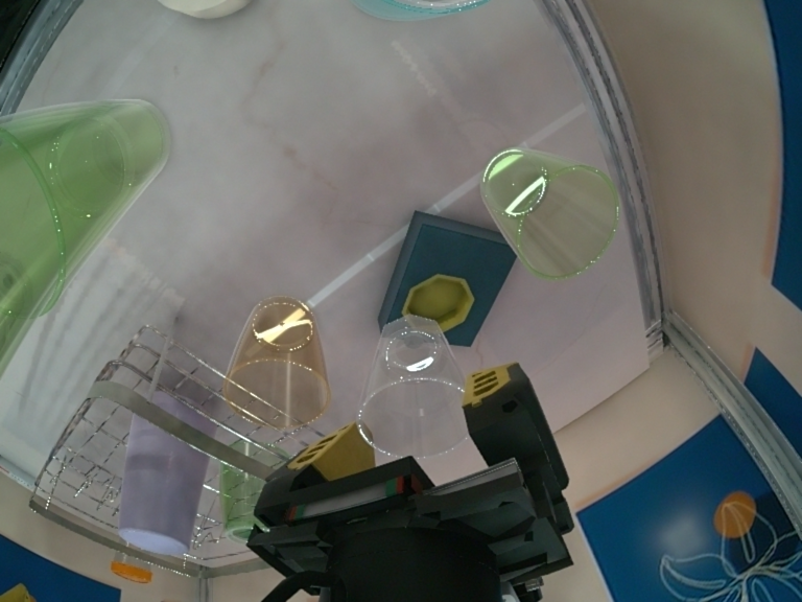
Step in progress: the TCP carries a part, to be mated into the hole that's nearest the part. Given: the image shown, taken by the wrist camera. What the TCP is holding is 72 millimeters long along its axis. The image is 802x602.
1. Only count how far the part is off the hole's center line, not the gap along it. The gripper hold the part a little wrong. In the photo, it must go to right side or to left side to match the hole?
Right side
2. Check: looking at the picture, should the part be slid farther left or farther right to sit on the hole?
Farther right
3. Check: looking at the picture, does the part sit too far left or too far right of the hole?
Too far left
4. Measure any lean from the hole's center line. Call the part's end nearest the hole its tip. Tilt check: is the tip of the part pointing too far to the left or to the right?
right
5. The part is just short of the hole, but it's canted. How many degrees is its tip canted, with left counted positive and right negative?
-6°
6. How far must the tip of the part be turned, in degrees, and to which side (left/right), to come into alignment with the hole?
6 degrees, left
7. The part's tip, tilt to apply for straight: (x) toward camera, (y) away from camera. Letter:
x
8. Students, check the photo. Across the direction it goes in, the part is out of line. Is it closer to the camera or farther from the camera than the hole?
Closer
